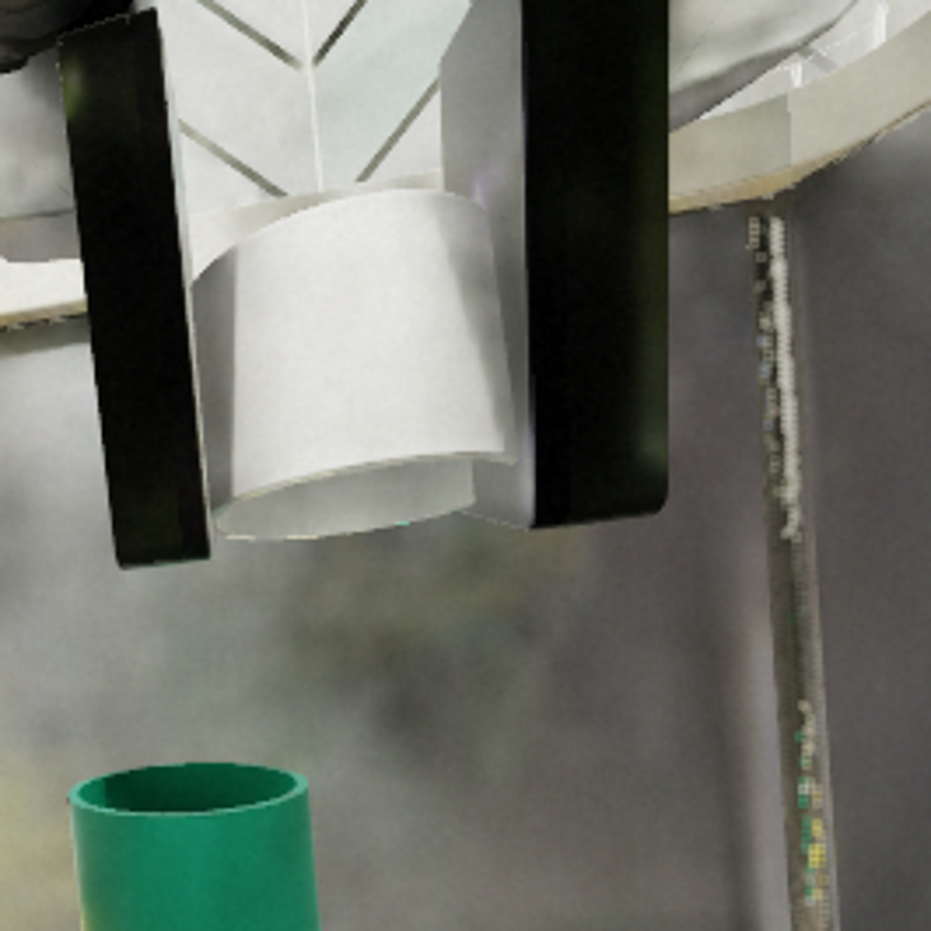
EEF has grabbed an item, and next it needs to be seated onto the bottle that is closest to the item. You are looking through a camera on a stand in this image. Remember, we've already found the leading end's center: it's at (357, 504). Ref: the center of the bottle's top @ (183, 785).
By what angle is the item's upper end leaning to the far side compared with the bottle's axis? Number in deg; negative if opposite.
+10
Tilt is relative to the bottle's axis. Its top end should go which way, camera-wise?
Toward the camera.
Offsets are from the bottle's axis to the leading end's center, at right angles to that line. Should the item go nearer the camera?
No
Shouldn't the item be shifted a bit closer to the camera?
No
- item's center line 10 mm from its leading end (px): (341, 379)
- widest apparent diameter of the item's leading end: 336 px
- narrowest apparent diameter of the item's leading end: 66 px
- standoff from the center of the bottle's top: 22.2 mm
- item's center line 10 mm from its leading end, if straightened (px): (346, 373)
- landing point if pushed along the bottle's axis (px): (381, 788)
